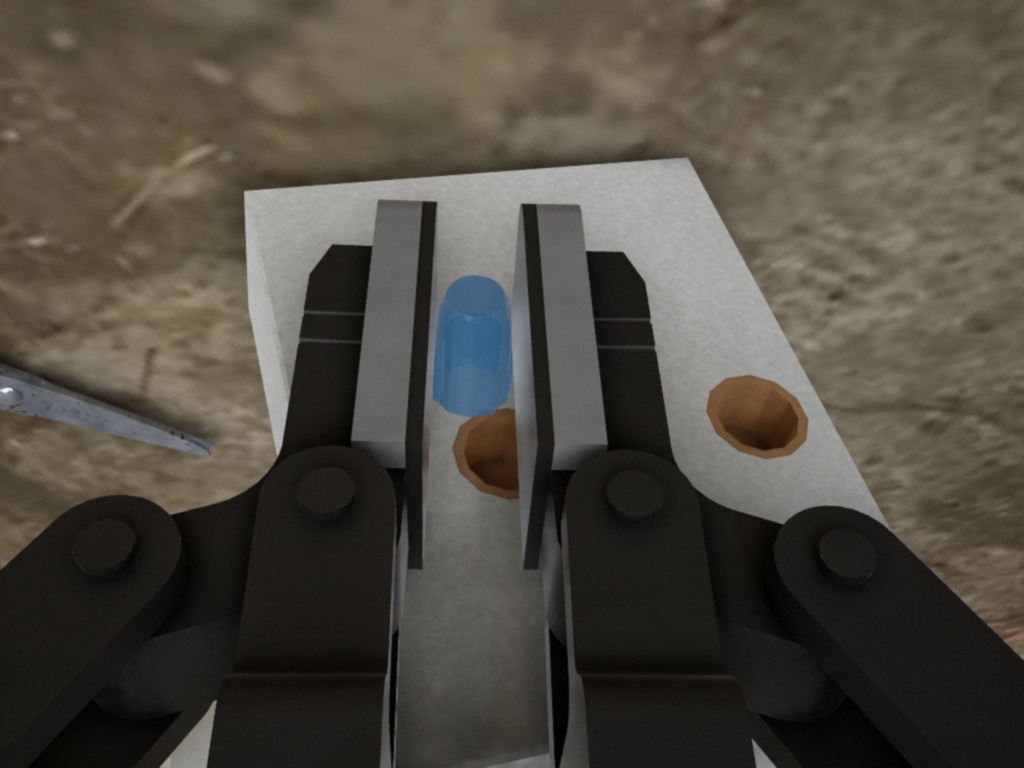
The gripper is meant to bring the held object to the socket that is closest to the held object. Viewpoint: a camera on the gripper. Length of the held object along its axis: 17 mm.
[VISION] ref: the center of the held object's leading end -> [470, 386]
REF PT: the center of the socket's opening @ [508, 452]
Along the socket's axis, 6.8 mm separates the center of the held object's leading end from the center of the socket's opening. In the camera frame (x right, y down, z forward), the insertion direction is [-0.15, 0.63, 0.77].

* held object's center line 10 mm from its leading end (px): [473, 334]
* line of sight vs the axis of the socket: 37°
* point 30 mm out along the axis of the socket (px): [545, 302]
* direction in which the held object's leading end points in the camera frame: [-0.07, 0.66, 0.75]
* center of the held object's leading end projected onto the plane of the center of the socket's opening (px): [464, 417]
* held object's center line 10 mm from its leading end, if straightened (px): [479, 337]

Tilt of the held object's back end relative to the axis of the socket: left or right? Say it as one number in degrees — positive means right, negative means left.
-5

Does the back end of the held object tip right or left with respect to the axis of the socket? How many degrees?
5° left

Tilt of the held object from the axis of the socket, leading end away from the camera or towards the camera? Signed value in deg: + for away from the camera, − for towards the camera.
-1

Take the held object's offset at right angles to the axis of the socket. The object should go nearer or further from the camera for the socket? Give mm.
Nearer, 4.3 mm.
